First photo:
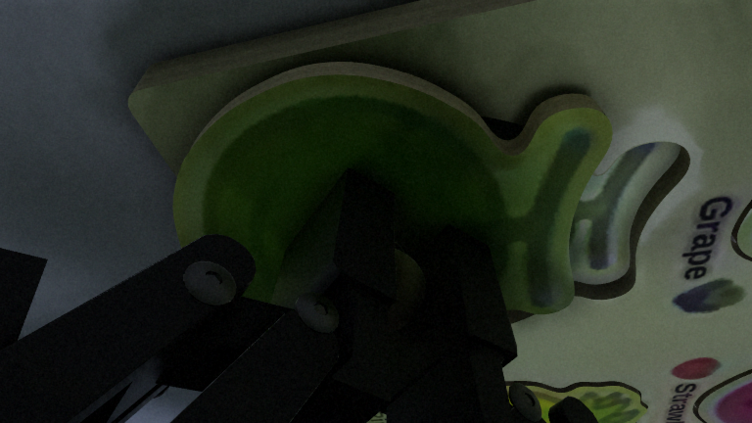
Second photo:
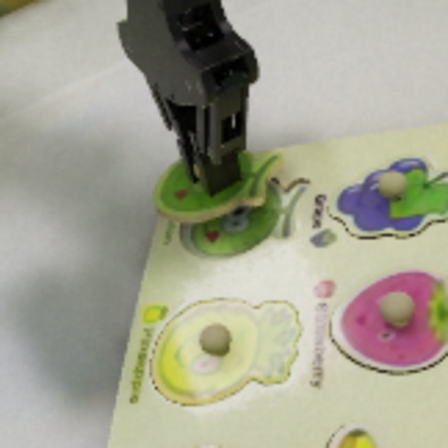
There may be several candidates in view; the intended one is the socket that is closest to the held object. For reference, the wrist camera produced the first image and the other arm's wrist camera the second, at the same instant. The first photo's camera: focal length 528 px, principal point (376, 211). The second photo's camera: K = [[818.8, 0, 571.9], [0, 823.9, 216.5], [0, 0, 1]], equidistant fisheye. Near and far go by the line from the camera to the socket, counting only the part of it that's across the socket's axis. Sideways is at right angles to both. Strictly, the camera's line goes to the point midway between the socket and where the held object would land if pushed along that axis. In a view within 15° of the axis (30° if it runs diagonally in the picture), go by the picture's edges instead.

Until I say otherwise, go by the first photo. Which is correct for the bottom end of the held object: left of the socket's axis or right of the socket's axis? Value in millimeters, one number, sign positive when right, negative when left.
-13.9

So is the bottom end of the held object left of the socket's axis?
Yes

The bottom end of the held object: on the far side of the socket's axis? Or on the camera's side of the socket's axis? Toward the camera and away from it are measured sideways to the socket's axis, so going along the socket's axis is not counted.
Camera's side

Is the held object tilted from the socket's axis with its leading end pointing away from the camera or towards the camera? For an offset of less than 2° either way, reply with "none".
Away
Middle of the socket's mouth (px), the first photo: (484, 243)
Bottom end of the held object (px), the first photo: (395, 224)
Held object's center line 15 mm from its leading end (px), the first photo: (395, 298)
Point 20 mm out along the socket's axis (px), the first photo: (499, 348)
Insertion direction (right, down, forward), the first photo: [0.04, -0.71, 0.70]
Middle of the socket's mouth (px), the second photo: (244, 210)
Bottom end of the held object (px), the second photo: (220, 183)
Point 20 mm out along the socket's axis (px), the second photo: (231, 177)
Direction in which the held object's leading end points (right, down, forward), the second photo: [0.00, 0.78, 0.62]
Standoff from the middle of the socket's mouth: 5.9 mm
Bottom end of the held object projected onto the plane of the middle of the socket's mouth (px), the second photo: (224, 193)
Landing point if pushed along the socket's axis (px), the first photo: (395, 196)
